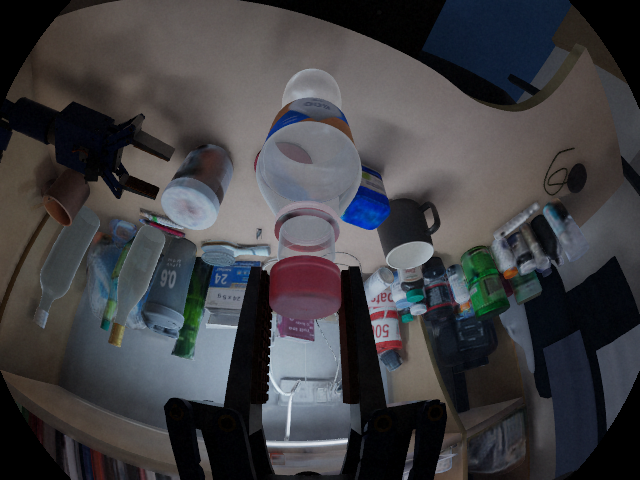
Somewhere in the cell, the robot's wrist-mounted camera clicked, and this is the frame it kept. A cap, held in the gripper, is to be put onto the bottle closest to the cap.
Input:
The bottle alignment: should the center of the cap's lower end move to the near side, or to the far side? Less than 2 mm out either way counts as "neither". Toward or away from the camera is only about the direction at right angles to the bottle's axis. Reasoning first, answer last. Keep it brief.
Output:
Leading end at [305, 274], bottle at [306, 259]
Gap along the axis ≈ 5.2 mm
Pushed straight on, it lands at [305, 264]
Its miss has a component of 5.6 px to the far side
Scale that way ≈ 1.19 px/mm
Offset = 5.6 / 1.19 = 4.7 mm
Answer: near side
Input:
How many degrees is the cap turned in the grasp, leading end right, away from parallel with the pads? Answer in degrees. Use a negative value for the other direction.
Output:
0
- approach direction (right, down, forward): [-0.01, -0.79, 0.62]
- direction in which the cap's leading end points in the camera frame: [-0.02, -0.79, 0.62]
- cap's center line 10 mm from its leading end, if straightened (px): [305, 294]
